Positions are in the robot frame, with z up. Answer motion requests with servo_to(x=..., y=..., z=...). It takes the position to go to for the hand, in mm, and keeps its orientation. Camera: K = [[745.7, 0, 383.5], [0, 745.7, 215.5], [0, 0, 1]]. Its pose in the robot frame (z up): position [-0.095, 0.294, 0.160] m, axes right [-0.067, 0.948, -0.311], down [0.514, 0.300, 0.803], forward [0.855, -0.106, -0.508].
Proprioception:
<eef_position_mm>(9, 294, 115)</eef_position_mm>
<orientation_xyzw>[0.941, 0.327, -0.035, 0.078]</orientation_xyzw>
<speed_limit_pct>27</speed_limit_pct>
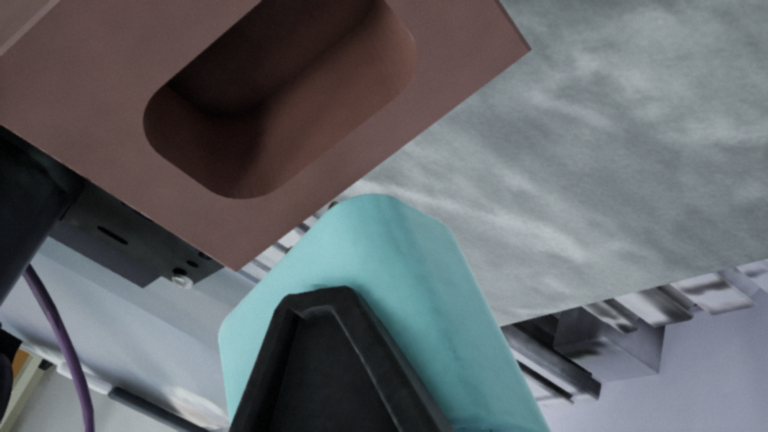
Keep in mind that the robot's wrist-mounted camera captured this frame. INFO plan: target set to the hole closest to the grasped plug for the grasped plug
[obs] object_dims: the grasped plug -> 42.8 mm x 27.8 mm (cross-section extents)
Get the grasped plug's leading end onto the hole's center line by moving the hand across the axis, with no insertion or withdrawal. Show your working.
Now at (9, 294, 115)
Move by (-28, -7, -5)
x: 9 - 28 = -19
y: 294 - 7 = 287
z: 115 - 5 = 110
Answer: servo_to(x=-19, y=287, z=110)
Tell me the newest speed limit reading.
27%
